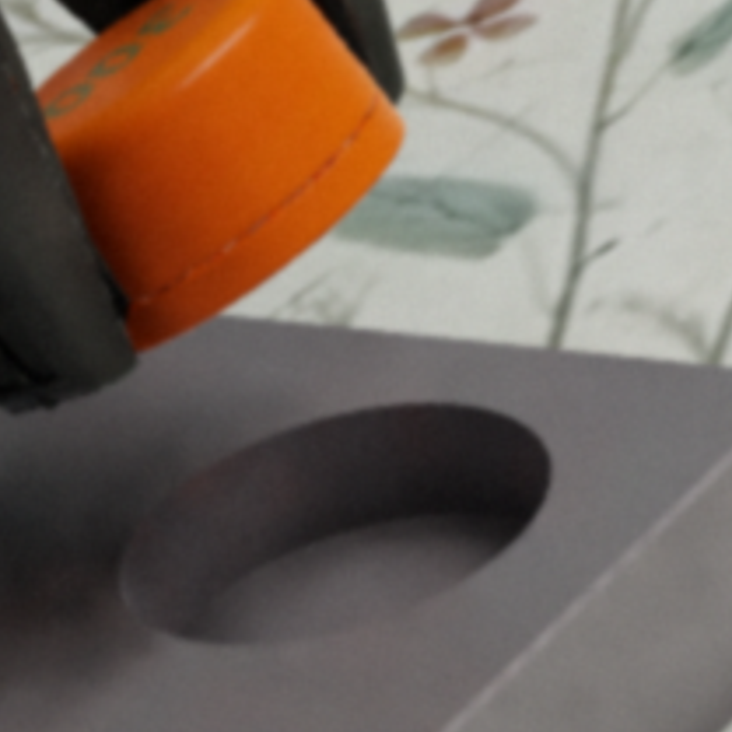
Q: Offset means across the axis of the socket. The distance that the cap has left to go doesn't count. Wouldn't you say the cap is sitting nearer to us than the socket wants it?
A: Yes

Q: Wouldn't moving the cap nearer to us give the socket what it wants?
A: No

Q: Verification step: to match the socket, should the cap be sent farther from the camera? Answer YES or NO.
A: YES

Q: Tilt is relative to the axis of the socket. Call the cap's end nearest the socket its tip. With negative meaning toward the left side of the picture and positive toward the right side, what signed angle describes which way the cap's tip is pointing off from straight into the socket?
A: +19°

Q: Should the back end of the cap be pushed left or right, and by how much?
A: Right, 19°

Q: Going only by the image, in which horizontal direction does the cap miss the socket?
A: Rightward

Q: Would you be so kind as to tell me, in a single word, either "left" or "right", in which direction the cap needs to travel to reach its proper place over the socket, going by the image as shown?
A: left

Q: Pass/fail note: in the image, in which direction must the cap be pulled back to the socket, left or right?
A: Left

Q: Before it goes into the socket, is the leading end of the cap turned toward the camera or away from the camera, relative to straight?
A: toward

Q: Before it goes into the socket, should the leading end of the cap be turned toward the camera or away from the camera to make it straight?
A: away
